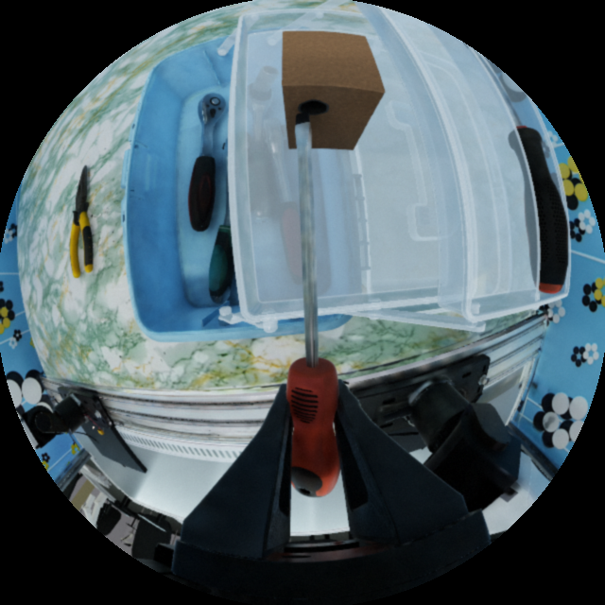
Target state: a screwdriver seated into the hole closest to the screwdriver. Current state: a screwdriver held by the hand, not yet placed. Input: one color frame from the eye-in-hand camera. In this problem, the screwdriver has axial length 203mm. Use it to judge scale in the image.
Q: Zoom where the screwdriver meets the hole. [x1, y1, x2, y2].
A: [260, 80, 360, 180]
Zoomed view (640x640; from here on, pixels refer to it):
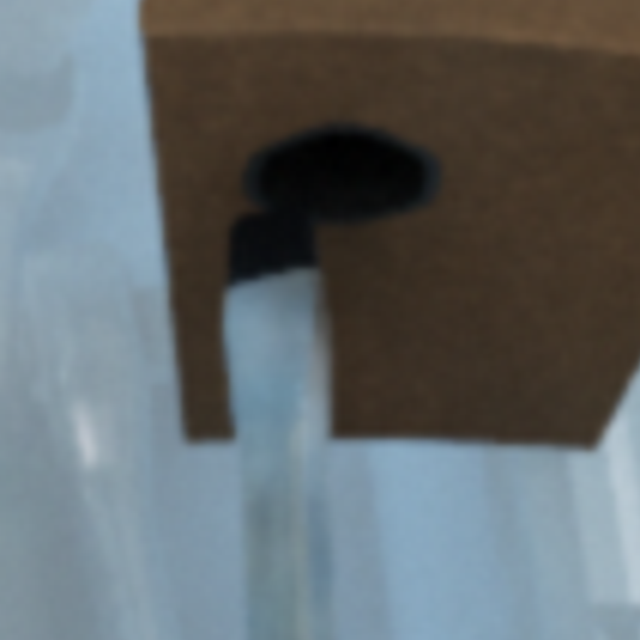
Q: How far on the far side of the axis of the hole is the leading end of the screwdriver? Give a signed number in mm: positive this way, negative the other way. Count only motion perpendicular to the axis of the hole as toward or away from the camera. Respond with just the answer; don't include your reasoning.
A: 0.0
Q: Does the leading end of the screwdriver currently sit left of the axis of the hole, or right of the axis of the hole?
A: Left
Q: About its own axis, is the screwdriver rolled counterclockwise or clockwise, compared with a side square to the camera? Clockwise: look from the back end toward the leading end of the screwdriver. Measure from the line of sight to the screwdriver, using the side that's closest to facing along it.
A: Counterclockwise
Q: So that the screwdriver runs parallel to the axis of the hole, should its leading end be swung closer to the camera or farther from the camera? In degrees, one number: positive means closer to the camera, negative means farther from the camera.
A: -1
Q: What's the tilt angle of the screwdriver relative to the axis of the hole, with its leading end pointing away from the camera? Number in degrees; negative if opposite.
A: -1
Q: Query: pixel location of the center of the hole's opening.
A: x=342, y=179
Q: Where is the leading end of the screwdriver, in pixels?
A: x=270, y=212
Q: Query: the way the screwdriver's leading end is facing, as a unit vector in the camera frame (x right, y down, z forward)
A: [-0.04, -0.97, -0.23]
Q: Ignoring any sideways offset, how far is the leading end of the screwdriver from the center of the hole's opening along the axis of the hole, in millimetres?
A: 2.7 mm
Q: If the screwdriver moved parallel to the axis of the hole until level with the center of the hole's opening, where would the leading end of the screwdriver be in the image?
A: x=268, y=182
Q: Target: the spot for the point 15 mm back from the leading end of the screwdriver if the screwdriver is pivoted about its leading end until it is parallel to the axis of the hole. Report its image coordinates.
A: x=279, y=400
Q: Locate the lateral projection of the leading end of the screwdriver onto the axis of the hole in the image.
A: x=344, y=209
